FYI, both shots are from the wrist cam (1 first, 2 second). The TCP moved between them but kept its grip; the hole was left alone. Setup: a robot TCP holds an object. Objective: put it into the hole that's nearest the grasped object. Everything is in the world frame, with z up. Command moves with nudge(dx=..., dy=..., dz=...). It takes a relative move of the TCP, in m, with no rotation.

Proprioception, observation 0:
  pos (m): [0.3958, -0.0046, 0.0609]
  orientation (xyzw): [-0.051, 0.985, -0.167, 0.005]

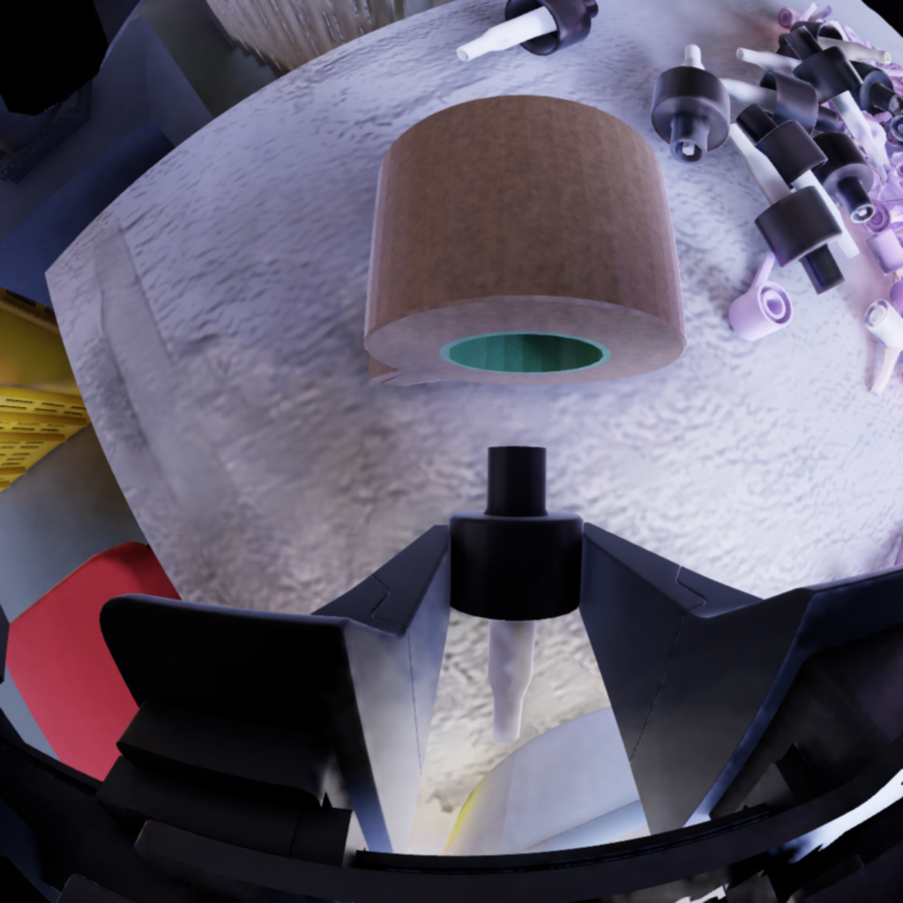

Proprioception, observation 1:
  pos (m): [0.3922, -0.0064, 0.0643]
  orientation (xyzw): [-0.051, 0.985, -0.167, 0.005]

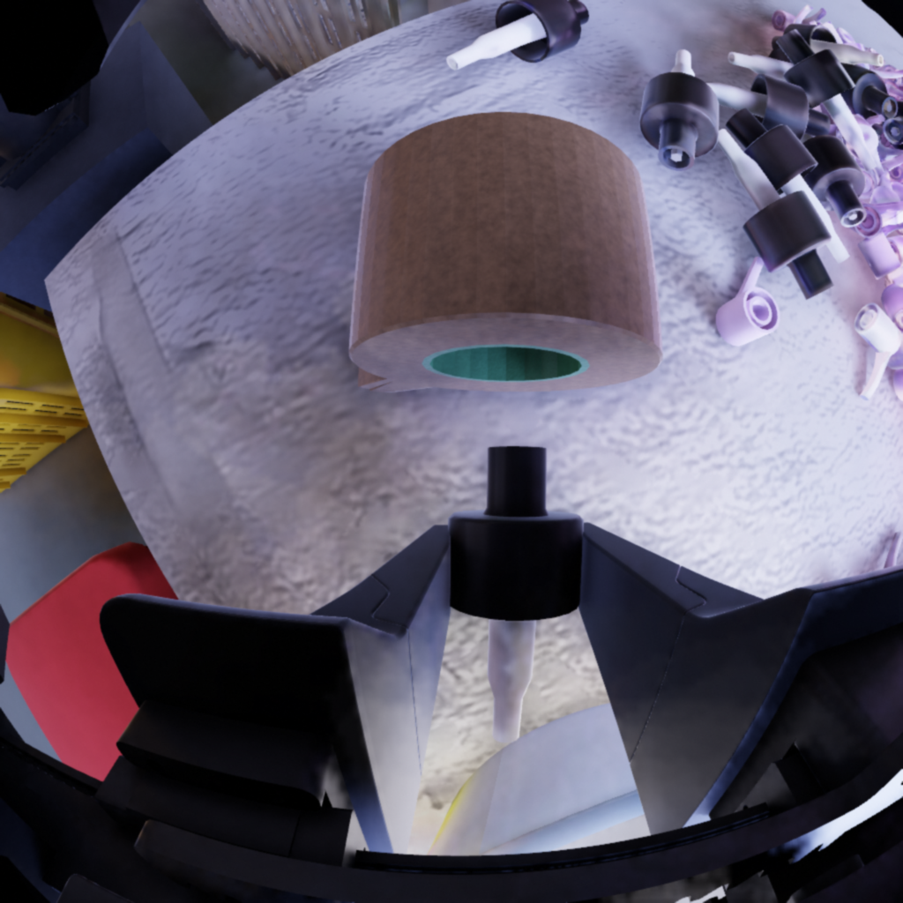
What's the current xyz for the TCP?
[0.3922, -0.0064, 0.0643]

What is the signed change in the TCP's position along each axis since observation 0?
[-0.0036, -0.0018, 0.0034]
